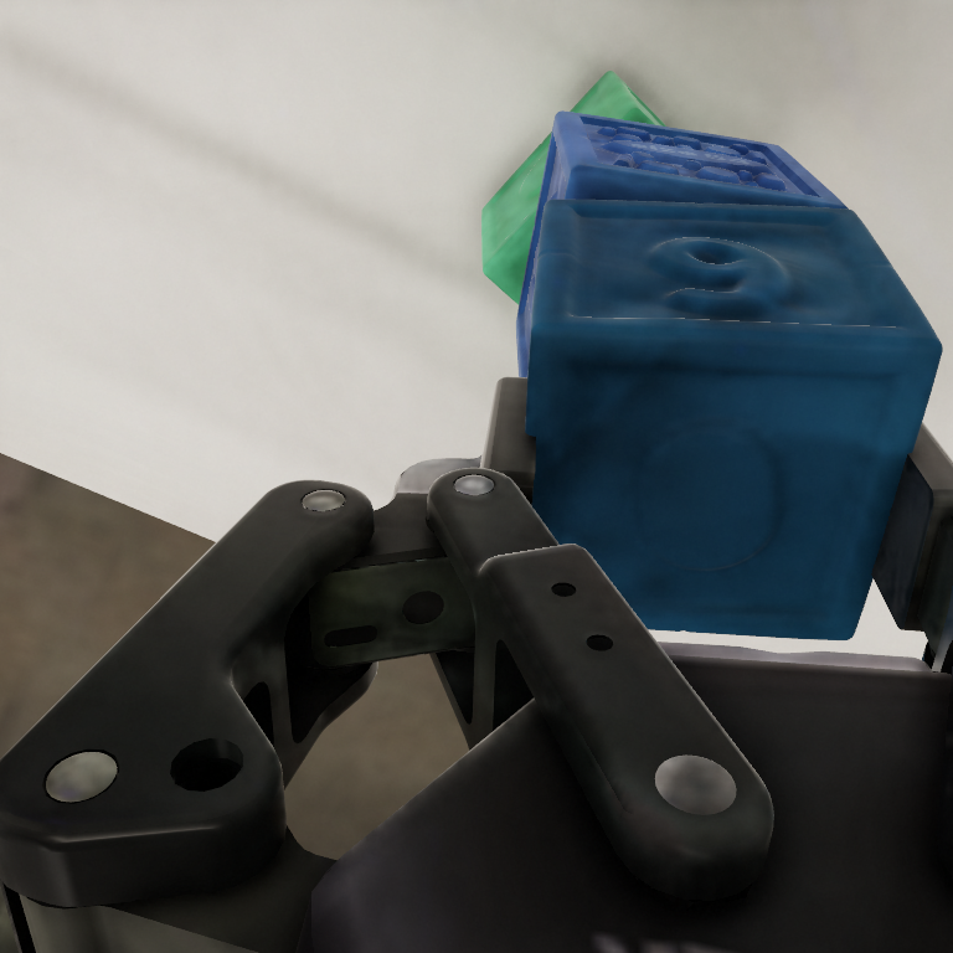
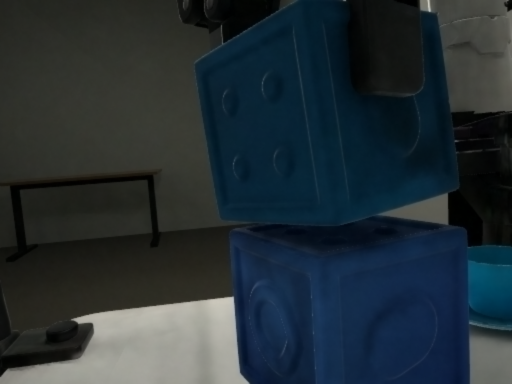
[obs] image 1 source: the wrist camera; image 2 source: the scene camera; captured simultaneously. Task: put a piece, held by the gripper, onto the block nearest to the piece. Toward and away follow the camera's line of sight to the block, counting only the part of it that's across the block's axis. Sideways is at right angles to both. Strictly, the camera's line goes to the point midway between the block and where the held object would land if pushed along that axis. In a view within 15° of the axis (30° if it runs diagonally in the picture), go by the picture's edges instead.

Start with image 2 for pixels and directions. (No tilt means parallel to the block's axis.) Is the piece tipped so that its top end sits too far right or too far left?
left
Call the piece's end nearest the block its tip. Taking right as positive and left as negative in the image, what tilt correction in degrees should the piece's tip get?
-5°
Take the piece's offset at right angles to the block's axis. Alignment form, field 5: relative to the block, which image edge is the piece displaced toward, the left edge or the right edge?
Left edge
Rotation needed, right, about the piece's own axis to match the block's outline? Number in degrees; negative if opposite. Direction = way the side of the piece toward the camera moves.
-8
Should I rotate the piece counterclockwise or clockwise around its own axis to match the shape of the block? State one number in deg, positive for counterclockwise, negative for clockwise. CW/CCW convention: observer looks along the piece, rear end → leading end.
-8
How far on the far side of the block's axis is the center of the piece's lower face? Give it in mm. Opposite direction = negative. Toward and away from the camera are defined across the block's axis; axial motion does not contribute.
0.1
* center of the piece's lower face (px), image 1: (679, 338)
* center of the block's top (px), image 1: (677, 323)
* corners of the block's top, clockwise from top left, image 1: (571, 164), (856, 210), (768, 458), (519, 423)
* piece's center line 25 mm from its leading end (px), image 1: (691, 403)
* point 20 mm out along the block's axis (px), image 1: (695, 365)
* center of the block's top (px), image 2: (338, 227)
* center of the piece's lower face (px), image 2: (334, 207)
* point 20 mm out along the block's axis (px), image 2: (335, 165)
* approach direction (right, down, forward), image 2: [0.07, 0.99, 0.10]
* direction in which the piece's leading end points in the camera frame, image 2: [0.16, 0.99, 0.07]
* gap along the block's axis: 6.6 mm
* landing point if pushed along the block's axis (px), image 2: (335, 227)
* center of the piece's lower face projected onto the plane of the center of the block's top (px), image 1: (673, 325)
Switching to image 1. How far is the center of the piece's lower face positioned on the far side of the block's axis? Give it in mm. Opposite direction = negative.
0.1
